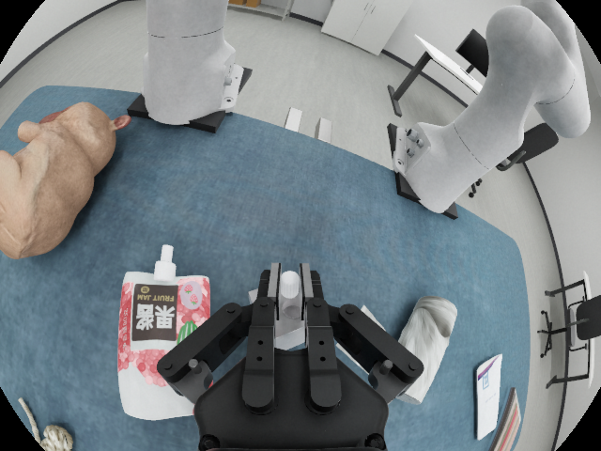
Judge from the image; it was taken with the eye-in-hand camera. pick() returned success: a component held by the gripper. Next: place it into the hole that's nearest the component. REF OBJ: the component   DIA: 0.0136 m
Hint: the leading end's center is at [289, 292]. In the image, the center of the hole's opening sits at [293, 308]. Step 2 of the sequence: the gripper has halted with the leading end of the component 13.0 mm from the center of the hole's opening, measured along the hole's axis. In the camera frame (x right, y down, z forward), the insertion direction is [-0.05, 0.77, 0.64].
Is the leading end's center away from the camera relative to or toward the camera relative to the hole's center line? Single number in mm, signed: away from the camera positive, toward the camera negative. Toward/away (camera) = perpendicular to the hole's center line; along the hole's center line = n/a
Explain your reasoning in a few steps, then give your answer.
Leading end at [289, 292], hole at [293, 308]
Gap along the axis ≈ 13.0 mm
Pushed straight in, it lands at [289, 301]
Its miss has a component of 7.0 px away from the camera
Scale that way ≈ 1.03 px/mm
Offset = 7.0 / 1.03 = 6.8 mm
So: 6.8

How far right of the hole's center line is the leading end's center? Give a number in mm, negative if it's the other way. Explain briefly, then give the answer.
Leading end at [289, 292], hole at [293, 308]
Gap along the axis ≈ 13.0 mm
Pushed straight in, it lands at [289, 301]
Its miss has a component of 4.5 px left
Scale that way ≈ 1.23 px/mm
Offset = 4.5 / 1.23 = 3.7 mm
So: -3.7
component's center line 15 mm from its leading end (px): [289, 279]
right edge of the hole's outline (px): [305, 308]
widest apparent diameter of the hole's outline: 23 px
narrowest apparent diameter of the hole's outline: 19 px
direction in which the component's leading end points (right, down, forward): [-0.05, 0.82, 0.57]
